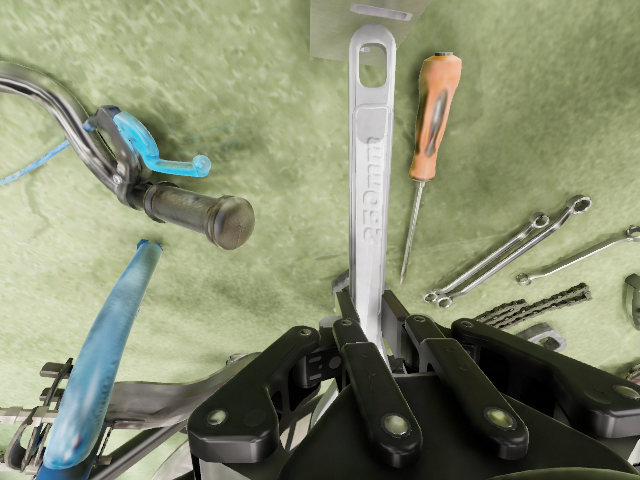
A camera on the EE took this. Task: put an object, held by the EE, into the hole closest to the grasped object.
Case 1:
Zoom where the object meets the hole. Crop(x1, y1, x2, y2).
crop(250, 0, 500, 250)
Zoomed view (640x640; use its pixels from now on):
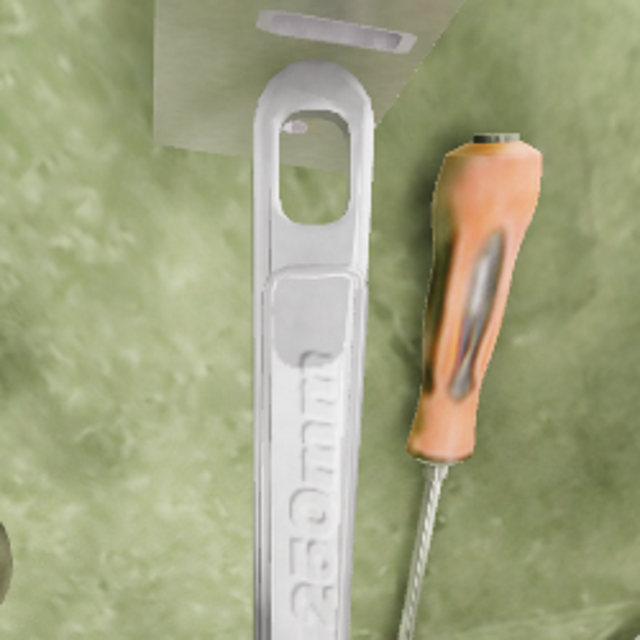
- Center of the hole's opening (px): (335, 32)
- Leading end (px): (313, 63)
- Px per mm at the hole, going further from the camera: 3.1
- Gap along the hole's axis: 4.2 mm
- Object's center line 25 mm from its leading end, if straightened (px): (294, 200)
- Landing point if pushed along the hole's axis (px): (317, 39)
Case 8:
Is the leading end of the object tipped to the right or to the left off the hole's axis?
Left
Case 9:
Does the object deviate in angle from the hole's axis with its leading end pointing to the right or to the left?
Left
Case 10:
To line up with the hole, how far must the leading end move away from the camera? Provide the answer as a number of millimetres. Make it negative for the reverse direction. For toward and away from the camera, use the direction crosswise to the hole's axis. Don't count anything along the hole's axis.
-3.0
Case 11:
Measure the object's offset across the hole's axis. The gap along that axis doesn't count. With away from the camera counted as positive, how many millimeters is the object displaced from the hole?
3.0 mm
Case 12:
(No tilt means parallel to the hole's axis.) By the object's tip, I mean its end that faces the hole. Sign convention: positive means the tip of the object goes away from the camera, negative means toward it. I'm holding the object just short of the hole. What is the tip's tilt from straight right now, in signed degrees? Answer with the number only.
3
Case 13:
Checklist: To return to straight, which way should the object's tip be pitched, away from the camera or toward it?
The tip should be pitched 3° toward the camera.
